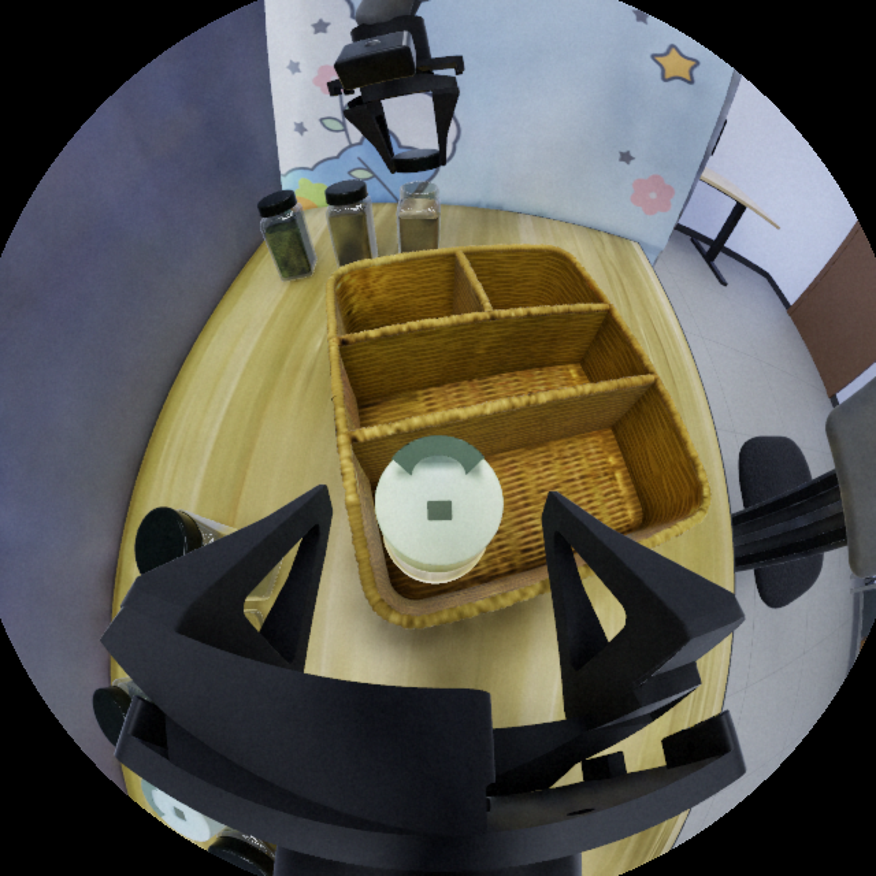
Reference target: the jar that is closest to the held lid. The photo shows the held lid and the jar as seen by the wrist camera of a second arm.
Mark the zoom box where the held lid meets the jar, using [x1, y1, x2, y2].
[330, 80, 470, 220]
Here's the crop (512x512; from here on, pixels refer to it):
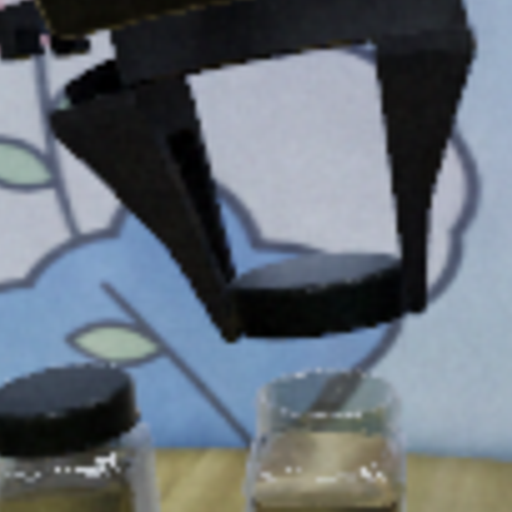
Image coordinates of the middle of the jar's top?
(326, 391)
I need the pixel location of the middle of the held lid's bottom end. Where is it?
(322, 316)
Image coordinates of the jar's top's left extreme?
(253, 394)
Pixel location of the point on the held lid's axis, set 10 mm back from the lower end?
(317, 281)
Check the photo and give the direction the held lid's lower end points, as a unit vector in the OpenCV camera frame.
[0.10, 0.46, 0.88]
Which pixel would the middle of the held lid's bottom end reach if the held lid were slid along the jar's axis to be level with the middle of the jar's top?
(324, 400)
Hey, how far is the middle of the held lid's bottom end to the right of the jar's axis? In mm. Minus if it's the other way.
-0.7
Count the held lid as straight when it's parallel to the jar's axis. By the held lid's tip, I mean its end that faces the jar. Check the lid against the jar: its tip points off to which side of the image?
Right
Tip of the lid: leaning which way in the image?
Right
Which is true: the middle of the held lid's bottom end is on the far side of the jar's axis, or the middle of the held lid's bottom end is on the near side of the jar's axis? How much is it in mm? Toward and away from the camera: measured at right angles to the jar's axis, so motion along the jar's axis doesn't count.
Hard to tell from this view: probably between 10.0 mm to the near side and 7.0 mm to the far side. A closer look or another angle would help.
